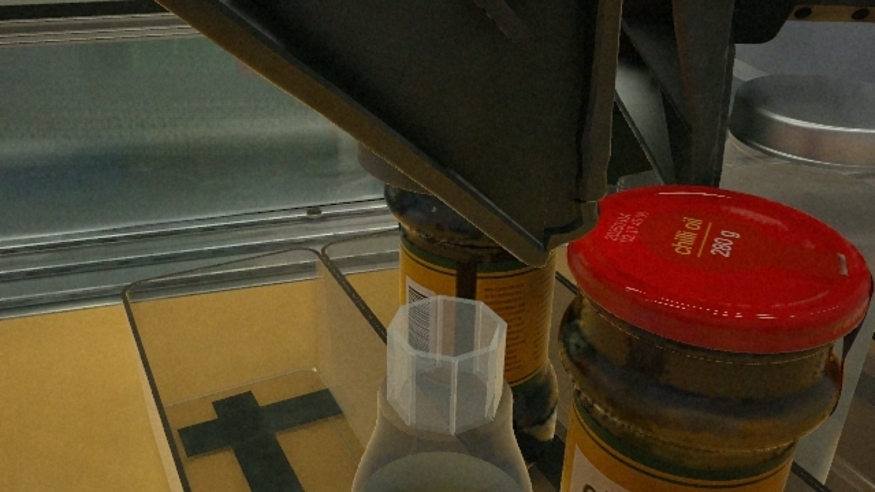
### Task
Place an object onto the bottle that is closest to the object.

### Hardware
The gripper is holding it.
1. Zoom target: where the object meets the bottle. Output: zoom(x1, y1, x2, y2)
zoom(180, 0, 600, 420)
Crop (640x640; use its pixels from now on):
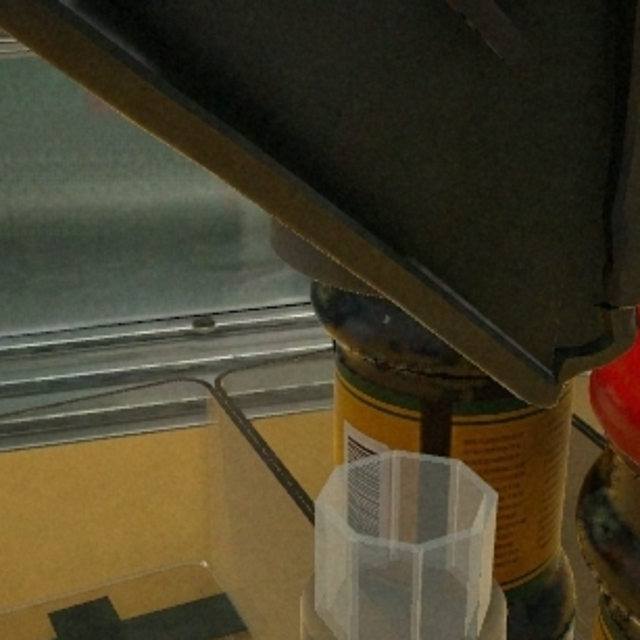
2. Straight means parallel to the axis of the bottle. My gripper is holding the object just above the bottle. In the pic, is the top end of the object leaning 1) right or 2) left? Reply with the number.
1
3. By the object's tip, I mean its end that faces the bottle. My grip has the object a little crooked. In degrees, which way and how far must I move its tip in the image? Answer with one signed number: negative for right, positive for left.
-4°
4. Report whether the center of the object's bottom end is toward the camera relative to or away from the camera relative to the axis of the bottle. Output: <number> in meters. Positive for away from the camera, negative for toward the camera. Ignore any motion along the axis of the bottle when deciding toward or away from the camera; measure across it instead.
-0.0006
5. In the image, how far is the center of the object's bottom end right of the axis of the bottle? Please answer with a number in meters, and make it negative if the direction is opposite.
-0.0016
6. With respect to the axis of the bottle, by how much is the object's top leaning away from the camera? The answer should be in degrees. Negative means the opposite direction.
1
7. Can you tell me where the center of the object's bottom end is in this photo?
x=399, y=248
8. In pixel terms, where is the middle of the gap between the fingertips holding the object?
x=607, y=248
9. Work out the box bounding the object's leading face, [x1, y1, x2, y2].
[268, 203, 529, 302]
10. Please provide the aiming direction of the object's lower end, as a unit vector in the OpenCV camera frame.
[-0.09, 0.89, 0.45]
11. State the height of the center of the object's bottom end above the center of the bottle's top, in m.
0.0312 m
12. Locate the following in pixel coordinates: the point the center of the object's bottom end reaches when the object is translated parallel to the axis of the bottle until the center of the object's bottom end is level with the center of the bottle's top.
x=393, y=500
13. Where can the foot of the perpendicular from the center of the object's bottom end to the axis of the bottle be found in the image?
x=414, y=247
